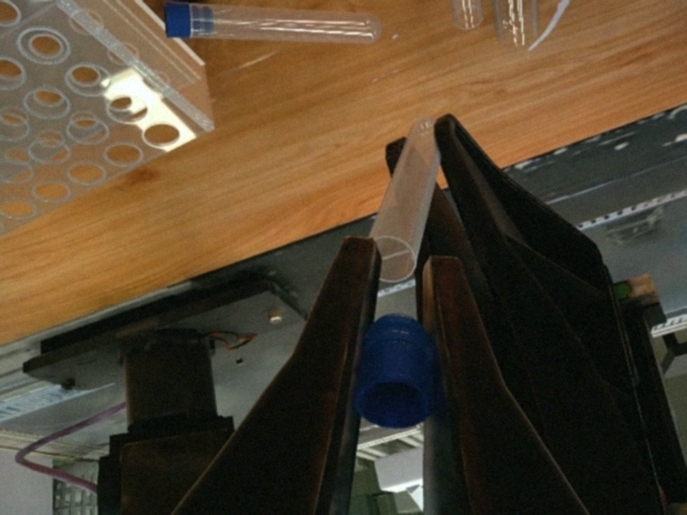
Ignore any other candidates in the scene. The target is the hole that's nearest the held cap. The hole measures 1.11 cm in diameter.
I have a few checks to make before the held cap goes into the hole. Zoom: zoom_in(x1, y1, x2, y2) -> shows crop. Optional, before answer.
zoom_in(300, 170, 580, 450)
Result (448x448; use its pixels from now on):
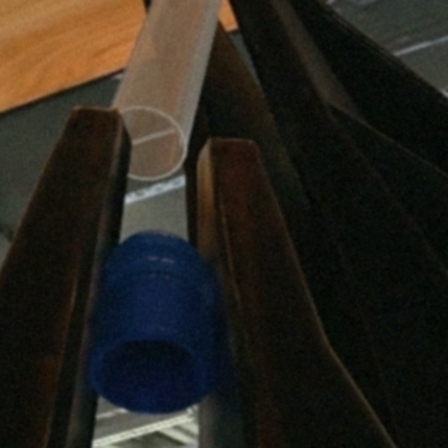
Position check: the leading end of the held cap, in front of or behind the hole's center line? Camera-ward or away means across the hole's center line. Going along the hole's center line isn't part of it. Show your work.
Leading end at (156, 259), hole at (142, 144)
Gap along the axis ≈ 25.8 mm
Pushed straight in, it lands at (186, 137)
Its miss has a component of 18.6 px toward the viewer
Scale that way ≈ 6.07 px/mm
Offset = 18.6 / 6.07 = 3.1 mm
Final answer: in front
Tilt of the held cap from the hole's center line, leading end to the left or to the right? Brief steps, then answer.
Leading end at (156, 259)
10 mm back along its center line: (152, 326)
If it were straight, that would be at (141, 319)
The difference has a component of 13.4 px to the right
At about 9.46 px/mm, that's 13.4 / 9.46 = 1.4 mm
Its rear end leans asin(1.4 / 10) = 8° that way, so its leading end points to the left
Final answer: left
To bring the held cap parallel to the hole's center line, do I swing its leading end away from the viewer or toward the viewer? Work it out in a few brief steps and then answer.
Leading end at (156, 259)
10 mm back along its center line: (152, 326)
If it were straight, that would be at (141, 319)
The difference has a component of 4.1 px away from the viewer
At about 6.79 px/mm, that's 4.1 / 6.79 = 0.6 mm
Its rear end leans asin(0.6 / 10) = 3° that way, so its leading end points toward the viewer
Final answer: away
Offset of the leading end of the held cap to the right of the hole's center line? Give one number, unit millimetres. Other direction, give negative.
+5.5
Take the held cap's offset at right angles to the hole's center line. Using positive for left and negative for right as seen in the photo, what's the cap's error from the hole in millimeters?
-5.5 mm
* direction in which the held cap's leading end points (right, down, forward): [0.10, -0.62, 0.78]
